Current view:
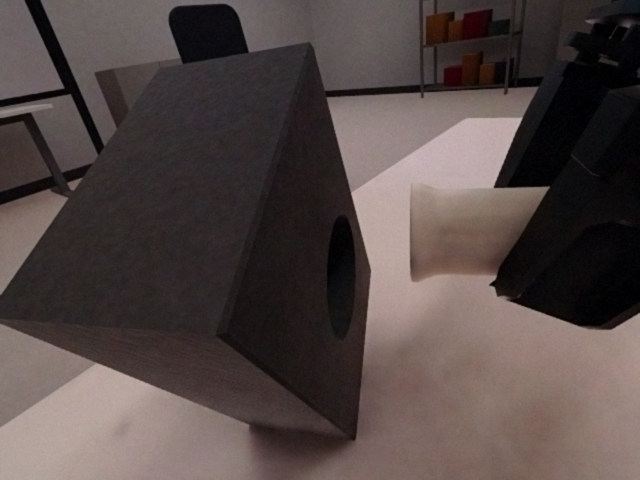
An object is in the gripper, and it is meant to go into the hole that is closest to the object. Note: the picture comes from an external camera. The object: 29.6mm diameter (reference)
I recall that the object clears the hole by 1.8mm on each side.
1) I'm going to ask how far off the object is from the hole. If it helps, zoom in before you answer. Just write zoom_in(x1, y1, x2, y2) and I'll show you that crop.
zoom_in(270, 30, 610, 370)
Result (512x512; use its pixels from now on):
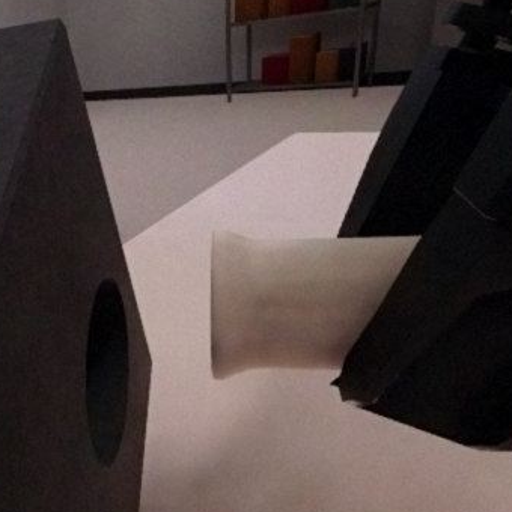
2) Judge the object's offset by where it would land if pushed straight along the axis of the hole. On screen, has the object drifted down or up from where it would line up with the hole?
Up
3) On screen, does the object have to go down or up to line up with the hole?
Down
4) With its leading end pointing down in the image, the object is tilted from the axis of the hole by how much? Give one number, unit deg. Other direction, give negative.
-0.8
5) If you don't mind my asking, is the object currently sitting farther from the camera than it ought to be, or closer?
farther
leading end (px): (212, 304)
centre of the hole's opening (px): (110, 371)
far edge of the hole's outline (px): (128, 366)
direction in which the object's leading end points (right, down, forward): [-0.96, -0.01, 0.27]
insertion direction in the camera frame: [-0.96, 0.01, 0.29]
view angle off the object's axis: 88.5 deg
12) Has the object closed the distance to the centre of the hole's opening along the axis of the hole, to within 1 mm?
no
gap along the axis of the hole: 16.8 mm
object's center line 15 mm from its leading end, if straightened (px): (294, 303)
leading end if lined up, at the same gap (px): (208, 373)
